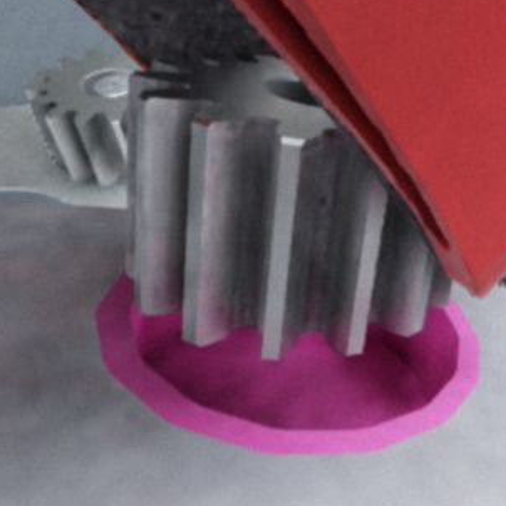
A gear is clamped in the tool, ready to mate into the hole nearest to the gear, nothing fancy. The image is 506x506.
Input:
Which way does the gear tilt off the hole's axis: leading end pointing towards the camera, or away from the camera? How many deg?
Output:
away, 1 deg
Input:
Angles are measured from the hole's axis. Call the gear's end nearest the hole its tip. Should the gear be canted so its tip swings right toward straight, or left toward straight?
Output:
Left
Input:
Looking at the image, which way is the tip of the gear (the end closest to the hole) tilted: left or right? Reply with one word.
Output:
right
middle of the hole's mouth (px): [314, 315]
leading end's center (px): [307, 265]
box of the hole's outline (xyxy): [129, 240, 458, 430]
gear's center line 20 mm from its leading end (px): [323, 133]
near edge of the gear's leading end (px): [275, 363]
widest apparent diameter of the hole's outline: 331 px
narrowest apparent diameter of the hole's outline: 186 px
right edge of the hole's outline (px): [459, 342]
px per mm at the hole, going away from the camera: 3.9
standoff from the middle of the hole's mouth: 8.1 mm
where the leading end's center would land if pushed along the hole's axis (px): [293, 313]
